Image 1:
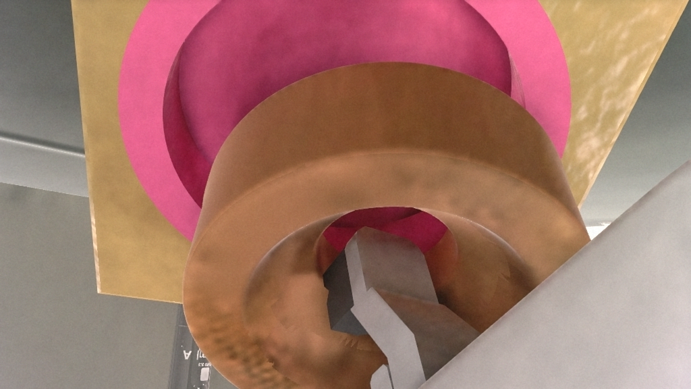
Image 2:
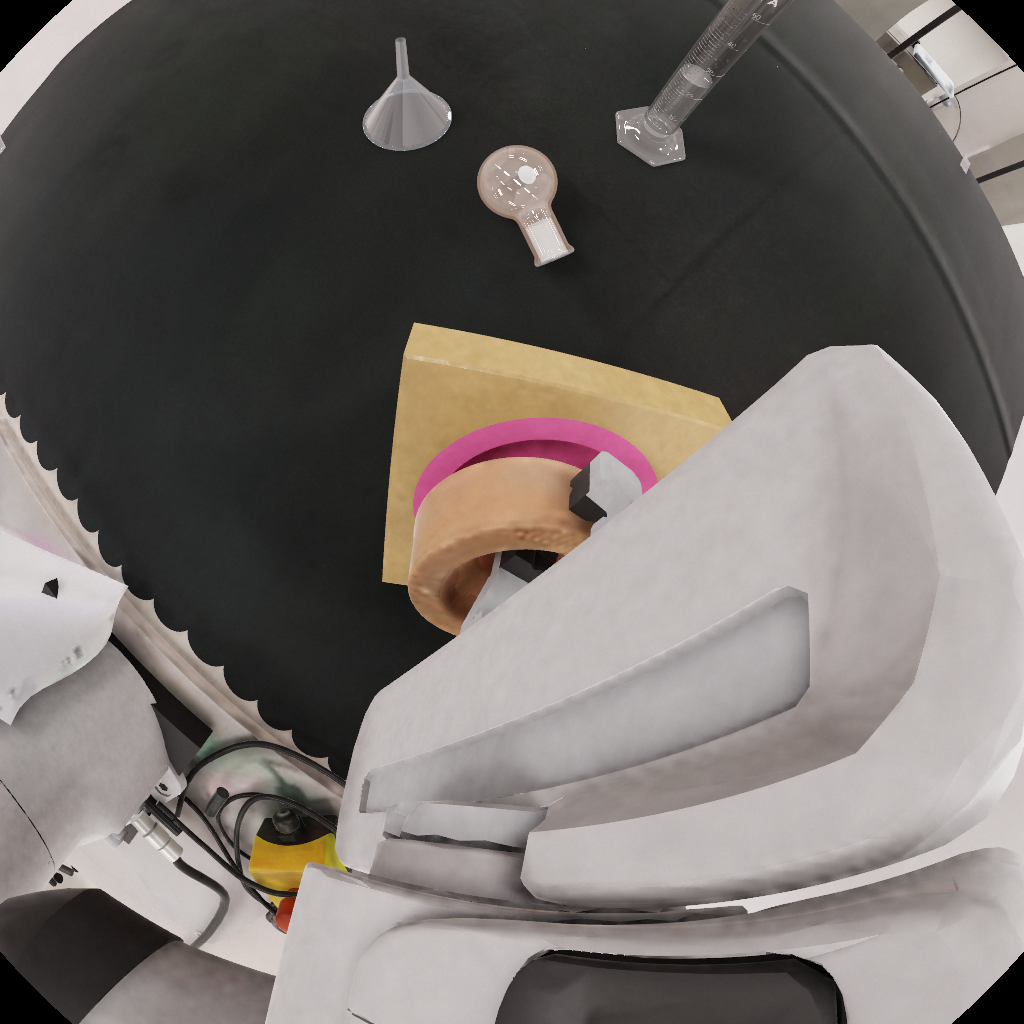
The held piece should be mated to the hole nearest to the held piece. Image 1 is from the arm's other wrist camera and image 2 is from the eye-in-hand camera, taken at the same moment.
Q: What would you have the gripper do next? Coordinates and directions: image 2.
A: Move the held piece 7.9 mm right and 10.7 mm away from the camera. Then slide it straight in.

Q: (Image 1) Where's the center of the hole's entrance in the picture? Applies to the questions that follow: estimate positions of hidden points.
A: (343, 141)

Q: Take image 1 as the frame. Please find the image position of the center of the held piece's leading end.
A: (384, 217)

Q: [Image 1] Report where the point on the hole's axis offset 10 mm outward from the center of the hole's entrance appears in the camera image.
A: (343, 166)

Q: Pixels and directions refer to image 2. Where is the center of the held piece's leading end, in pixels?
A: (518, 532)

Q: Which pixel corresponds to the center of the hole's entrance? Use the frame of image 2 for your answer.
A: (537, 515)

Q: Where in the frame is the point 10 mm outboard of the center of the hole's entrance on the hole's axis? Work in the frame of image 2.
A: (538, 534)

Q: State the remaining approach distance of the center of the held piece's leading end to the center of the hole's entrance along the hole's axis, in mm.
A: 16.7 mm

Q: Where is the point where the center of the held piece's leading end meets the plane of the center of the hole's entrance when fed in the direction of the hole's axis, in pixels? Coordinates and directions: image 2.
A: (517, 499)

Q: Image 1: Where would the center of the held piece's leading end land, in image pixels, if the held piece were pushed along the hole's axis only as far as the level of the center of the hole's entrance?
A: (381, 173)

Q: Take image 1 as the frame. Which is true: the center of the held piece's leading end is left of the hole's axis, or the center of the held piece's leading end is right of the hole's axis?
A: Right

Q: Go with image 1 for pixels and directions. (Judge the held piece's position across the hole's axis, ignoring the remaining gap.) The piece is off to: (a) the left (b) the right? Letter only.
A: b
